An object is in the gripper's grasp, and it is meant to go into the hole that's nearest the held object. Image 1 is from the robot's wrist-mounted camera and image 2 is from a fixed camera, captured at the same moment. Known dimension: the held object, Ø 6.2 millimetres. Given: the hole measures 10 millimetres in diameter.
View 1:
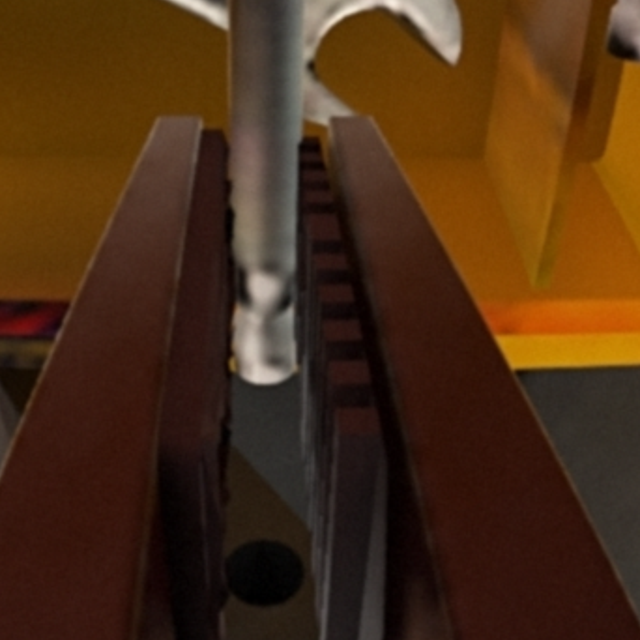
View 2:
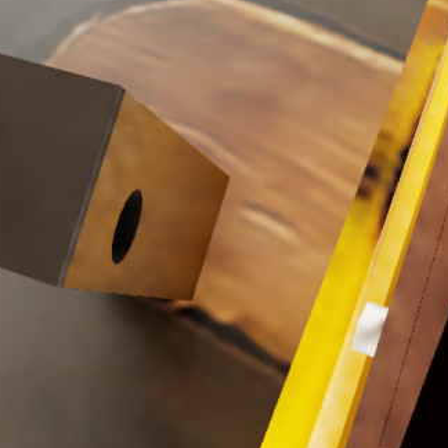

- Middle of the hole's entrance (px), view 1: [263, 572]
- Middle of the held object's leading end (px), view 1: [265, 366]
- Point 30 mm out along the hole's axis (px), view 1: [264, 402]
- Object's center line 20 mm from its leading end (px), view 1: [265, 192]
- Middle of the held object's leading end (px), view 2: [357, 324]
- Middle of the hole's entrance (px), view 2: [127, 226]
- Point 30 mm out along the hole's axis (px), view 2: [360, 300]
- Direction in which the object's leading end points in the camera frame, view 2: [-0.91, -0.31, 0.28]
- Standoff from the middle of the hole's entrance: 30.3 mm
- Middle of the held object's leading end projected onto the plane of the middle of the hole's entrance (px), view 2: [128, 250]
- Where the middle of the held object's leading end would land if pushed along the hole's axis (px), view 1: [264, 540]
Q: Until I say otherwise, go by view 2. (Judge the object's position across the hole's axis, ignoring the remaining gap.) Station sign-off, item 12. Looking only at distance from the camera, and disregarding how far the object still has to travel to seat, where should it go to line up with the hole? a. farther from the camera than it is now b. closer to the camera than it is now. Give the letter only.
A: b
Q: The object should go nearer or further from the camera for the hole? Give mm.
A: Nearer, 4.0 mm.
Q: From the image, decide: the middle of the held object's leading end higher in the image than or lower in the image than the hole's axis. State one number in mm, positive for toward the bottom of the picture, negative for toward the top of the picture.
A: 2.9
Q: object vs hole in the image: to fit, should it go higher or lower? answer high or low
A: high
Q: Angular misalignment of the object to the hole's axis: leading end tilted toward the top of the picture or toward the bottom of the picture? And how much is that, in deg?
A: Up, 1.9 degrees
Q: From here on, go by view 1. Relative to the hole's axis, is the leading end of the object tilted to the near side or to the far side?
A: Near side
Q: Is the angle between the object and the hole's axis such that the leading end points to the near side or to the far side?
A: Near side
